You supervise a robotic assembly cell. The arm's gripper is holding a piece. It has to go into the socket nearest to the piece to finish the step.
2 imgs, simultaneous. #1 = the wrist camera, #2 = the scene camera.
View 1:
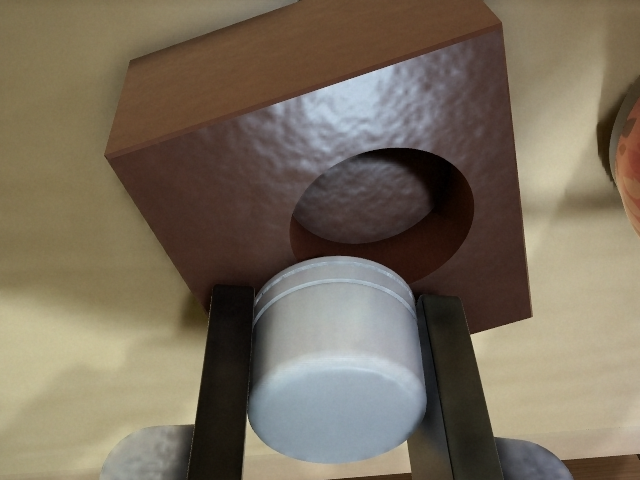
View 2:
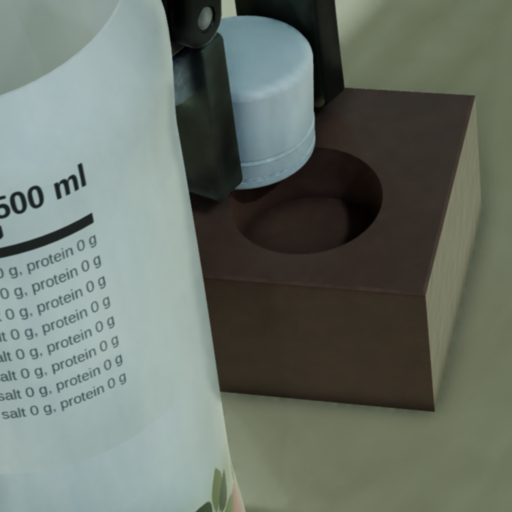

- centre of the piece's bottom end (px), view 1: (333, 315)
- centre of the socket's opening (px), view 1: (382, 227)
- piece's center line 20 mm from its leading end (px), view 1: (339, 402)
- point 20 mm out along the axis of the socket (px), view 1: (408, 310)
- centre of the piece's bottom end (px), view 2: (242, 144)
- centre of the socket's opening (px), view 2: (305, 199)
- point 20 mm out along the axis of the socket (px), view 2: (296, 126)
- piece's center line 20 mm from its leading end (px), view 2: (237, 67)
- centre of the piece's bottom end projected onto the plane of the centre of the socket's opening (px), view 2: (242, 149)
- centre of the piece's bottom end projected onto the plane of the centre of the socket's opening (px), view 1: (332, 310)

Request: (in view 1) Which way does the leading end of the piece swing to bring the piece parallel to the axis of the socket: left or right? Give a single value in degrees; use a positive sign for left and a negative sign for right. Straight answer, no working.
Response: 4

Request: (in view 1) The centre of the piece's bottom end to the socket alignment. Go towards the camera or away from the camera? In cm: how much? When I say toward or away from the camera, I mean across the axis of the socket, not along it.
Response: towards, 1.8 cm

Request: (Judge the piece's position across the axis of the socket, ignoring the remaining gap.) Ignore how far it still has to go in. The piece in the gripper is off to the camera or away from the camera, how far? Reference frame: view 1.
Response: Away from the camera, 18 mm.

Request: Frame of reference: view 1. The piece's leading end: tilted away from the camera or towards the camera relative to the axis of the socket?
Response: away

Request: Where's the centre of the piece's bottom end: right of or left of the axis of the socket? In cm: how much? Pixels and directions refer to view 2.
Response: left, 1.2 cm

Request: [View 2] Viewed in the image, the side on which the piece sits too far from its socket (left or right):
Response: Left
